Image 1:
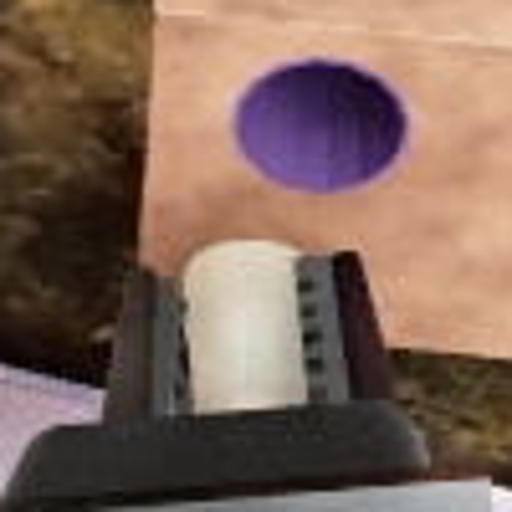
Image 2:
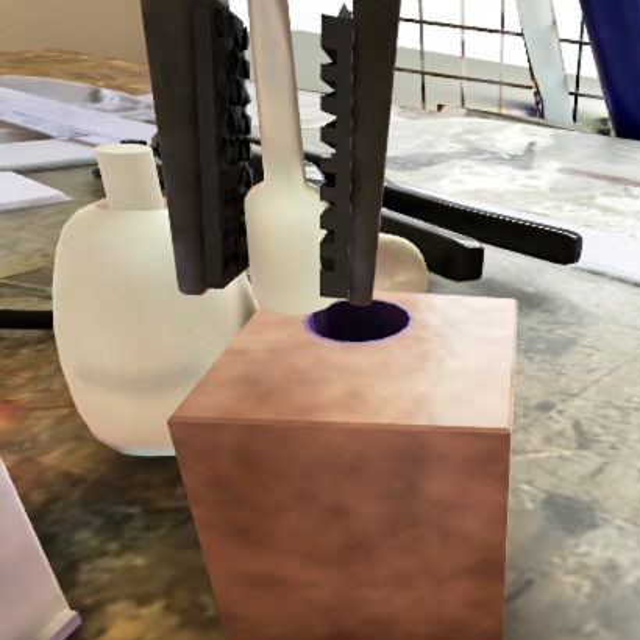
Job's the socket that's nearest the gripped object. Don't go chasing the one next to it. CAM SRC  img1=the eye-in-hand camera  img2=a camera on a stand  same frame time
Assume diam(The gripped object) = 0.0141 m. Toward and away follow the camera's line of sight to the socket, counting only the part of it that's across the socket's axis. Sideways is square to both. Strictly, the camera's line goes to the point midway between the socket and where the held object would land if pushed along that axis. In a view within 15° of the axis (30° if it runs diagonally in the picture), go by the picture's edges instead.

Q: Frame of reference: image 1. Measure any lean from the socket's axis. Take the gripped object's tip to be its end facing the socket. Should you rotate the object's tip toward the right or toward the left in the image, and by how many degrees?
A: Toward the right, 5°
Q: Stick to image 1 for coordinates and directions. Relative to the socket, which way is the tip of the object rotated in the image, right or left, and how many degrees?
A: Left, 5 degrees
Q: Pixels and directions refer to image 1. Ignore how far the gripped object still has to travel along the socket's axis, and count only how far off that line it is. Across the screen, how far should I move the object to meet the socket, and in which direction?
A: 8.2 mm to the right
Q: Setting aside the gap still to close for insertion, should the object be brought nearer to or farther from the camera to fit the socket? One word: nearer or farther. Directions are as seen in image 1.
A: nearer
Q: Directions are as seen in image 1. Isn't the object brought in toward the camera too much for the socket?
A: No
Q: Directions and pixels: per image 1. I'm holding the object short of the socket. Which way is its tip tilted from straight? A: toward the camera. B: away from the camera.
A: A
